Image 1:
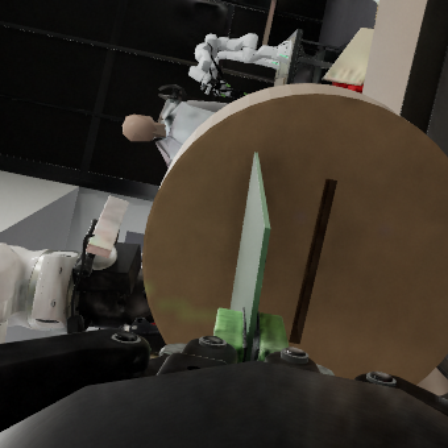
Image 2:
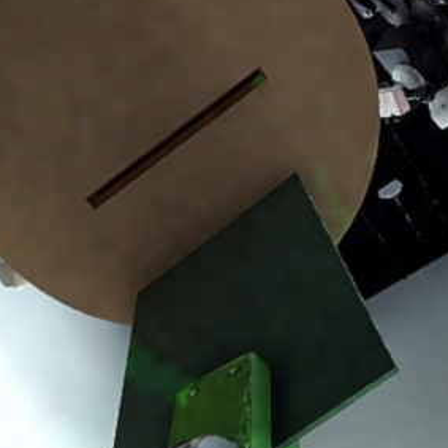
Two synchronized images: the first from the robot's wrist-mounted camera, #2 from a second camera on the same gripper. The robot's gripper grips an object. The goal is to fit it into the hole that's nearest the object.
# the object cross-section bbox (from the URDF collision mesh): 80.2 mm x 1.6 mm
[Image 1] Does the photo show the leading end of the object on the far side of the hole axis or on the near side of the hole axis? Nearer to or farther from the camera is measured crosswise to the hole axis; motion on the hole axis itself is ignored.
near side
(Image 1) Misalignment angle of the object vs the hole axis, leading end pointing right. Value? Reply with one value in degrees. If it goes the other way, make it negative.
-1
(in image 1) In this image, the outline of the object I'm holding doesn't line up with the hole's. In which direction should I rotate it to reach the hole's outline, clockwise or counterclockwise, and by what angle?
Clockwise, 3°.
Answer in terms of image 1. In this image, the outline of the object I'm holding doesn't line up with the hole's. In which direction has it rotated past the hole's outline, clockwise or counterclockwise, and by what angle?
Counterclockwise, 3°.
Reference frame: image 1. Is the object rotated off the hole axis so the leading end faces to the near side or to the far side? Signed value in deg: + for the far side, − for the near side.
6
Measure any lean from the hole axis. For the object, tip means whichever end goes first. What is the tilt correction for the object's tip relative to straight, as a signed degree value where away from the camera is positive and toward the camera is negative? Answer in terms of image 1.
-6°
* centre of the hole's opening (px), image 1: x=312, y=262
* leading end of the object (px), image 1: x=242, y=238
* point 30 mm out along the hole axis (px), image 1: x=321, y=293
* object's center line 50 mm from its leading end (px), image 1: x=242, y=279
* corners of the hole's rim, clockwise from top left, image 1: x=326, y=178, x=337, y=180, x=299, y=344, x=288, y=342
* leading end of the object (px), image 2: x=215, y=235
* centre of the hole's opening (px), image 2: x=175, y=139
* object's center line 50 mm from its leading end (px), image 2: x=222, y=301
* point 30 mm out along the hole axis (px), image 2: x=180, y=157
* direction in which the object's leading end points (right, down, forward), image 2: [-0.11, -0.41, 0.91]
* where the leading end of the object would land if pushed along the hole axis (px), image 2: x=212, y=225
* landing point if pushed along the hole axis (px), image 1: x=242, y=228
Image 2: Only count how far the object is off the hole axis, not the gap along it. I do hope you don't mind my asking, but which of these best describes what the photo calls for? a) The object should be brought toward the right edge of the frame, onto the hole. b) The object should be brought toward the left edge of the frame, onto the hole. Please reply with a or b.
b
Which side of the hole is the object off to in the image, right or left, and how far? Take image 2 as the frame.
Right, 4.7 mm
